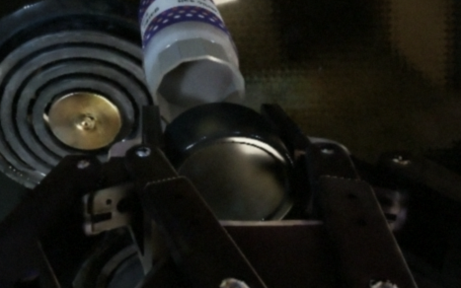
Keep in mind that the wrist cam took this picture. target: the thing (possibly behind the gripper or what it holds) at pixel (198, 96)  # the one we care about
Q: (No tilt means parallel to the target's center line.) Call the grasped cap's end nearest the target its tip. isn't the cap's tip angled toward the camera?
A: no
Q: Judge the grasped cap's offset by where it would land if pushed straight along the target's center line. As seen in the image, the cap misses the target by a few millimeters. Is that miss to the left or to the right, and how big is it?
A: To the right, 1 mm
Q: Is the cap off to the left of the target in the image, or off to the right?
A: It's off to the right.
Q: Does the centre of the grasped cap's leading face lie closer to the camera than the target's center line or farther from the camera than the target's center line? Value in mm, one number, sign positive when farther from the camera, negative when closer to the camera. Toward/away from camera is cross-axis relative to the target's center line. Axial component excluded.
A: 10
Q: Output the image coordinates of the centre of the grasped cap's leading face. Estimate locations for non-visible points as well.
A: (216, 152)
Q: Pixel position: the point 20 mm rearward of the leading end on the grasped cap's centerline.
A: (228, 188)
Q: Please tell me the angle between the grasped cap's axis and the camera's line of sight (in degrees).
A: 37 deg
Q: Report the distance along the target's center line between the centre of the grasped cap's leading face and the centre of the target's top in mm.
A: 23 mm
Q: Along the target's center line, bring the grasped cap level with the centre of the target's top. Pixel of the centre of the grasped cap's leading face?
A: (206, 115)
